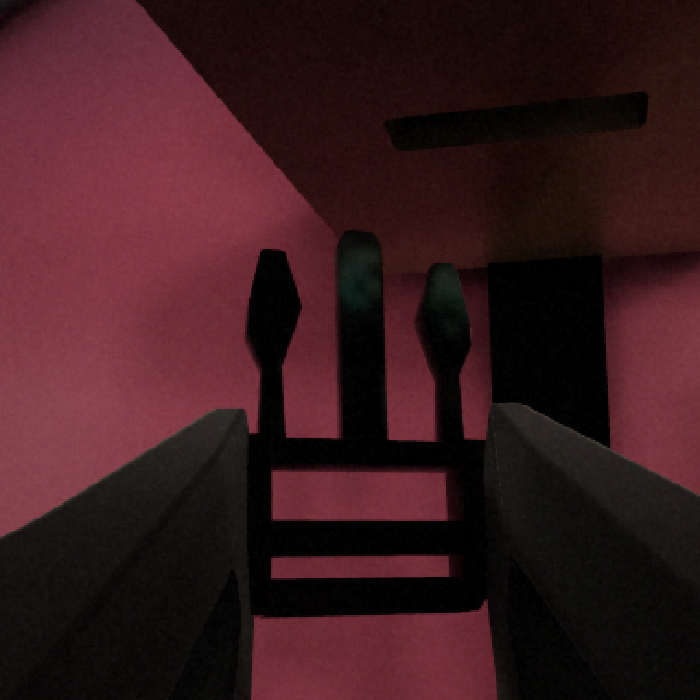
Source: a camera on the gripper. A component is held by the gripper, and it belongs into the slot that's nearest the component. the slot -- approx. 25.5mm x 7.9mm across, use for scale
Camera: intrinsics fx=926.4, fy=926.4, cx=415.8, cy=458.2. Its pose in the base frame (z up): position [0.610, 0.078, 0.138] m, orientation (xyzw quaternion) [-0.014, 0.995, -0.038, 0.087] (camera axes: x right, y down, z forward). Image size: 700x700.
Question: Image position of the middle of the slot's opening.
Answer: (515, 123)

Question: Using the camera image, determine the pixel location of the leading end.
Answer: (357, 237)

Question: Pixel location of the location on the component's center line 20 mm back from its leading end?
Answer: (362, 440)

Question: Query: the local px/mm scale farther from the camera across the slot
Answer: 4.5

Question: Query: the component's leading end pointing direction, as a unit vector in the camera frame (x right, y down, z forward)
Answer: [-0.04, -0.98, 0.20]

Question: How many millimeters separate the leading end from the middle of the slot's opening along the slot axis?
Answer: 12 mm

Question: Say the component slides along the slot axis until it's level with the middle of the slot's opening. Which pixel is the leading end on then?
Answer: (355, 119)

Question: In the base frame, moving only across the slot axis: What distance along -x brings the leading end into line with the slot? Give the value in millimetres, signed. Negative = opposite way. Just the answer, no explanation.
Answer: 15

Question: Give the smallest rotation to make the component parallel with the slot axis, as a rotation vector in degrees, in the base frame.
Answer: [-7, 0, -2]

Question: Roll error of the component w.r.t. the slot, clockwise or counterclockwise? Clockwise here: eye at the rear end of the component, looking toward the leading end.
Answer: Clockwise

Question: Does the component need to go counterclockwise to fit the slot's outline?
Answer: Yes

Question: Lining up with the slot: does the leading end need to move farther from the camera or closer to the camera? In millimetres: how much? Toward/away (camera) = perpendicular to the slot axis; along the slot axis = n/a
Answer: 2 mm farther

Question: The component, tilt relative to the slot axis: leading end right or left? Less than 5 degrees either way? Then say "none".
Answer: none

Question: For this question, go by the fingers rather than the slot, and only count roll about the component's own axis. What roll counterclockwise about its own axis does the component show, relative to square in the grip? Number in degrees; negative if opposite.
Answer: -12

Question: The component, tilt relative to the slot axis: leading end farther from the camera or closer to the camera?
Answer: Farther

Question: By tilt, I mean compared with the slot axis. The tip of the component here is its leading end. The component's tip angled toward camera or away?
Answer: away

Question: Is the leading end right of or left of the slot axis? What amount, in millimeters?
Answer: 16 mm left

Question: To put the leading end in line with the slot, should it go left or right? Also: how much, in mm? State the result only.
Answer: 16 mm right

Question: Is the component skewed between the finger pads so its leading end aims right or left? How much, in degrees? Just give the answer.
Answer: 0 degrees

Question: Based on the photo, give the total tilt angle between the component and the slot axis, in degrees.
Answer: 7
